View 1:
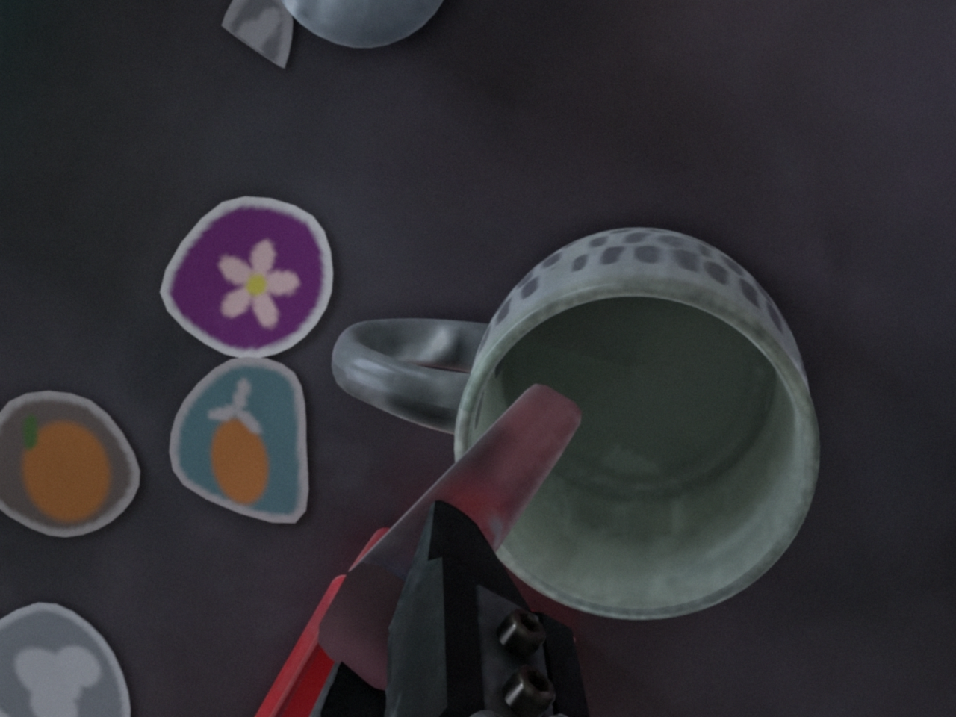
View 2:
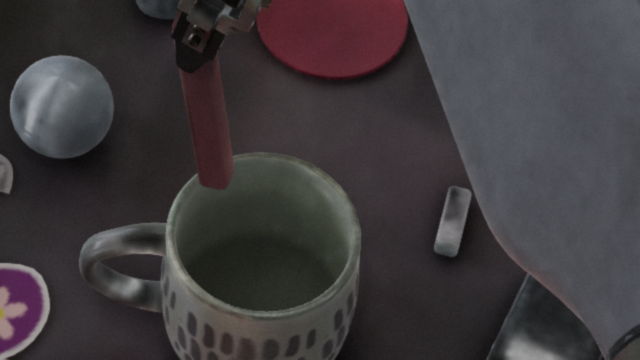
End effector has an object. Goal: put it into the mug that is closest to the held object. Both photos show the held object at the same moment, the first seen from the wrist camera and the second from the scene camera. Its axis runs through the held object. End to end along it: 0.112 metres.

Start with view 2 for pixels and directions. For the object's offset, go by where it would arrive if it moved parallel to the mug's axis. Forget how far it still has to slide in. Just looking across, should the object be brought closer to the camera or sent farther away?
closer

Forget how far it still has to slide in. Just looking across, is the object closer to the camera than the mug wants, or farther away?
farther away

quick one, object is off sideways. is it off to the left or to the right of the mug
to the left

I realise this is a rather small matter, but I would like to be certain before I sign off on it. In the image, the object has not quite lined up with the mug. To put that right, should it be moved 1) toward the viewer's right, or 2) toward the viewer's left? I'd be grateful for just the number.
1

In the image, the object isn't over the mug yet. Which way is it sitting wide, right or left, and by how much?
Left, 24.8 mm

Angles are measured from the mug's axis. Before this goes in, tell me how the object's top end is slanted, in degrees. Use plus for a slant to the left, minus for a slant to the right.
+7.3°

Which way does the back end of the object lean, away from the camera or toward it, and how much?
Away from the camera, 2.4 degrees.
